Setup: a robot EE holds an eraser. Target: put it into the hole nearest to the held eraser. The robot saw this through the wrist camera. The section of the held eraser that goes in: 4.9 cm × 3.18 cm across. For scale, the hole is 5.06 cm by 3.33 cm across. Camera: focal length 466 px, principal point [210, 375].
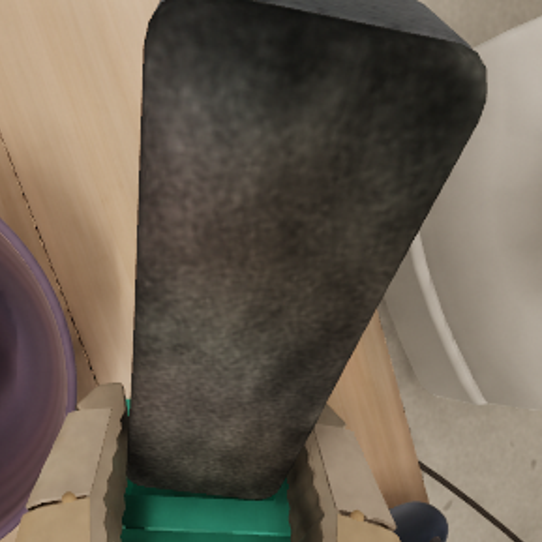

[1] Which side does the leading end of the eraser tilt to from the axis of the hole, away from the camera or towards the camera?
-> Away
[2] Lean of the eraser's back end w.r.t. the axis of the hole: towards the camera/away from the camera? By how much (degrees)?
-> Towards, 10°
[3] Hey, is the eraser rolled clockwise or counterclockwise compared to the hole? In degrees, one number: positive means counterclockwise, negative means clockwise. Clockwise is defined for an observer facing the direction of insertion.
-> -1
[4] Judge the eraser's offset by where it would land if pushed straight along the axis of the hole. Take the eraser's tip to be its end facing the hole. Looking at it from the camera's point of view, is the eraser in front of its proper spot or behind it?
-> front
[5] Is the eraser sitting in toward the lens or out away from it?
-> in
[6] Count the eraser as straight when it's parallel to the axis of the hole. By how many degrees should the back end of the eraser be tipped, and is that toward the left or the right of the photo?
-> 5°, toward the left.
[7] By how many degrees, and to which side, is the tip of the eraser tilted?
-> 5° to the left
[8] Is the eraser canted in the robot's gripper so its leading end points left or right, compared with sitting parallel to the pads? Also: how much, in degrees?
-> Left, 5°
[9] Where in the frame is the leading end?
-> [202, 454]
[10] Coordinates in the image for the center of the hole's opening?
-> [201, 459]
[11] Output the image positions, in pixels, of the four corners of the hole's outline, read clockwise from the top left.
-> [136, 422], [267, 429], [277, 501], [123, 494]
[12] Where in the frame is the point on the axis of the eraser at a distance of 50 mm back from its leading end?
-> [227, 357]
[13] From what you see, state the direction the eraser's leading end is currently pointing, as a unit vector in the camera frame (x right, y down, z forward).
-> [-0.15, 0.65, 0.75]
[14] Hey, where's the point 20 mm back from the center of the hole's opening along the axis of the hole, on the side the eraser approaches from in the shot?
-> [205, 418]
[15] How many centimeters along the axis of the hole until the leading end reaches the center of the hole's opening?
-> 0.45 cm
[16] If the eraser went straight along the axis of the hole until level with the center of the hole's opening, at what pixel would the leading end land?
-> [201, 462]
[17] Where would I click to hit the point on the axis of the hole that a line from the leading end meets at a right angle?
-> [202, 450]
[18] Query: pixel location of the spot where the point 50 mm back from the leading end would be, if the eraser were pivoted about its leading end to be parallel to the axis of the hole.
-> [212, 334]
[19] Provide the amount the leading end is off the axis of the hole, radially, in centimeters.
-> 0.17 cm
